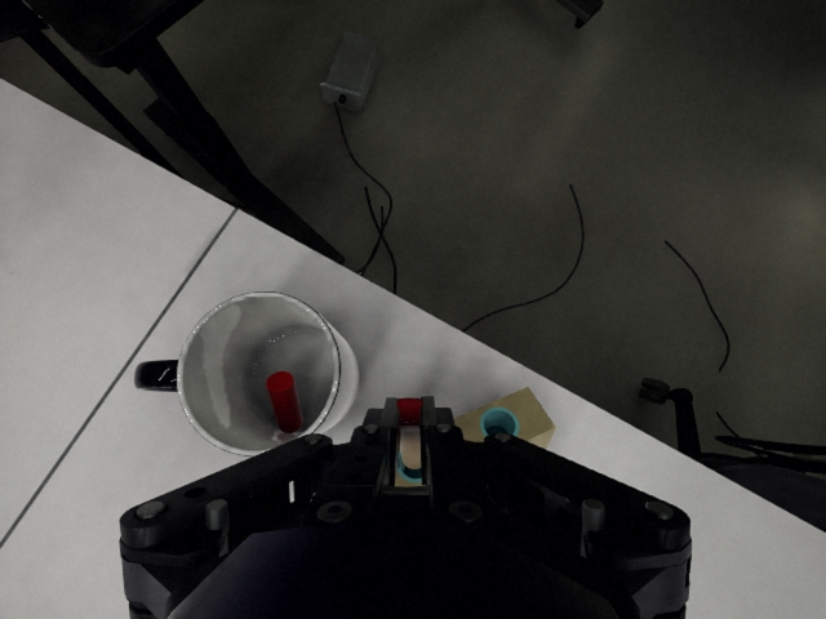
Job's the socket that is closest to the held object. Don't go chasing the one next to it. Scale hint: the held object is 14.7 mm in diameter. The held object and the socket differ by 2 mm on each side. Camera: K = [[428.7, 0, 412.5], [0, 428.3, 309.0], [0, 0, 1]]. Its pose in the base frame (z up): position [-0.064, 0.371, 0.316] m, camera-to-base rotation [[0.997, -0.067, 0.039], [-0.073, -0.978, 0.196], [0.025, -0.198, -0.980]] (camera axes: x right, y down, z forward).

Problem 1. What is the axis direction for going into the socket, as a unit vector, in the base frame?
[0.05, -0.47, -0.88]

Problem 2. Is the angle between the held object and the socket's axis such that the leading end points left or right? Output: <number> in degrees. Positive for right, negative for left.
-1

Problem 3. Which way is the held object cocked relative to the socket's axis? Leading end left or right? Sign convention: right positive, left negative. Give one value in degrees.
-1

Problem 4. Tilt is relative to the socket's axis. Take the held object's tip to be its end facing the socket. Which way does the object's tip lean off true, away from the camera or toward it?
Away

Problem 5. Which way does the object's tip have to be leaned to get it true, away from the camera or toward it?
Toward

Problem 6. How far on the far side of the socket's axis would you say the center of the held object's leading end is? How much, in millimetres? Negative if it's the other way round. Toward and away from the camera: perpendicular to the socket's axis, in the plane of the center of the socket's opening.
1.8

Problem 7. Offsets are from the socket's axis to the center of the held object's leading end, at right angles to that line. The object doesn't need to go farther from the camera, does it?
No, it doesn't.

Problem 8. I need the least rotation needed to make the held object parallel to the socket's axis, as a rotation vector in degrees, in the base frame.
[-9, -1, 0]
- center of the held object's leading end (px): [414, 455]
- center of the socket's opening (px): [416, 462]
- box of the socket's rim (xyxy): [399, 445, 432, 478]
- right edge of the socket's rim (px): [432, 459]
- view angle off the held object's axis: 12°
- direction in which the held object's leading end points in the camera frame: [0.03, 0.51, 0.86]
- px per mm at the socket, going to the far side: 1.7
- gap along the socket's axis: 5.6 mm
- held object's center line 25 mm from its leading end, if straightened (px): [411, 437]
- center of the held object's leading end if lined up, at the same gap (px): [415, 458]
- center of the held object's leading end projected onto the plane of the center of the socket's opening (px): [415, 459]
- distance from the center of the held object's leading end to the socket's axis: 1.8 mm
